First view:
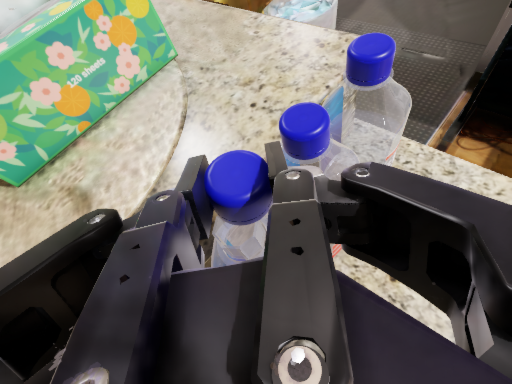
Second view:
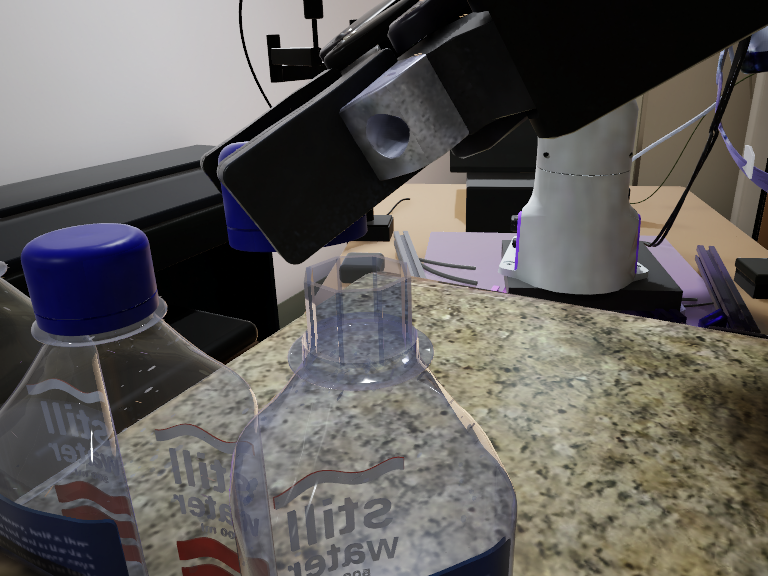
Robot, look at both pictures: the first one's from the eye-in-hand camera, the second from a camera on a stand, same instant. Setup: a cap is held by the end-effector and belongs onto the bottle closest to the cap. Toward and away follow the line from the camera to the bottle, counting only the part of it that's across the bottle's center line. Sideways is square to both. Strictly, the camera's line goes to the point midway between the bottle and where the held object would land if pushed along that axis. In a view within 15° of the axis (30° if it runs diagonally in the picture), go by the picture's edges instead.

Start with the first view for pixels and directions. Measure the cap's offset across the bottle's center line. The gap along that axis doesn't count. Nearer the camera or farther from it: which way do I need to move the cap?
Nearer the camera.
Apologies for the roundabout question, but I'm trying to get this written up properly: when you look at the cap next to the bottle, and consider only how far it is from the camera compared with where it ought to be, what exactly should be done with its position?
Move it closer to the camera
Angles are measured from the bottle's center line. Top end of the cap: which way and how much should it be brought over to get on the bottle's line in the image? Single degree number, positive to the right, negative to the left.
-7°
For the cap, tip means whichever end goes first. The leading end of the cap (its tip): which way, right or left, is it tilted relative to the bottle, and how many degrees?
Left, 7°
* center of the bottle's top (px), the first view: (235,226)
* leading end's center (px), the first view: (242,197)
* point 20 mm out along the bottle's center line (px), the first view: (221,207)
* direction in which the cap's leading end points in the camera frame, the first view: [0.11, 0.52, 0.85]
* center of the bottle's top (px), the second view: (357,272)
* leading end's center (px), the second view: (299,237)
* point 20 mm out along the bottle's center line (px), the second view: (352,178)
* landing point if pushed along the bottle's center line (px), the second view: (302,269)
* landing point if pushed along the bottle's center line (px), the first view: (246,204)
